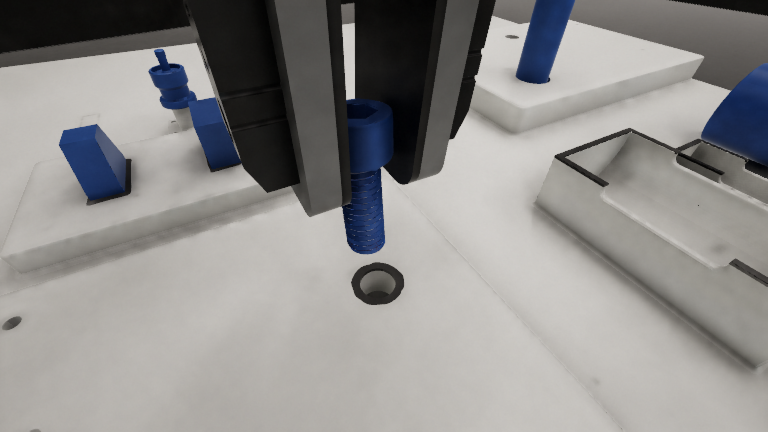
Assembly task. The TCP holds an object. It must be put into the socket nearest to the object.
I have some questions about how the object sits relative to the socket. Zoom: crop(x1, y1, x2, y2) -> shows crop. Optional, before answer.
crop(180, 70, 490, 380)
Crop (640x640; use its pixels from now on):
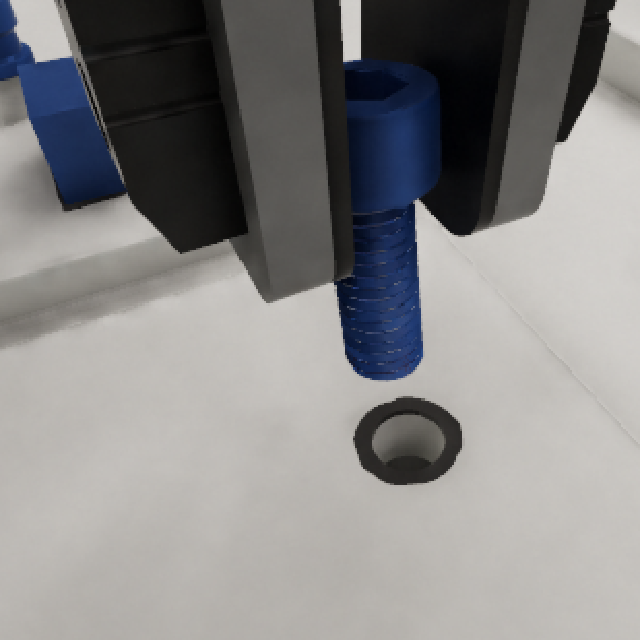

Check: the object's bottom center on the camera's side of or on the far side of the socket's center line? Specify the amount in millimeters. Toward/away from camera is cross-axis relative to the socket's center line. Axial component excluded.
camera's side, 0.2 mm

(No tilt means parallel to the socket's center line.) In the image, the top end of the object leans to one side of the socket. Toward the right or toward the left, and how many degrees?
Toward the left, 2°

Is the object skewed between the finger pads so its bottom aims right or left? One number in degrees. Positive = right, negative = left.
0

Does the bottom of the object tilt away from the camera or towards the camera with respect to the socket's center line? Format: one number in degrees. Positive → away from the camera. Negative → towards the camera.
-6

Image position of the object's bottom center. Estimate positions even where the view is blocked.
(384, 353)

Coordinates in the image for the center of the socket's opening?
(408, 439)

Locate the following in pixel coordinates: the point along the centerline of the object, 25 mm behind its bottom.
(365, 124)

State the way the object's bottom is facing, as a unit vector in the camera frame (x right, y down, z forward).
[0.03, 0.79, 0.61]

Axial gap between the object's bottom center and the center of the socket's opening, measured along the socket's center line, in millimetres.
15.5 mm

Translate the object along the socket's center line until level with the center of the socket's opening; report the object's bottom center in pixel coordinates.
(388, 441)
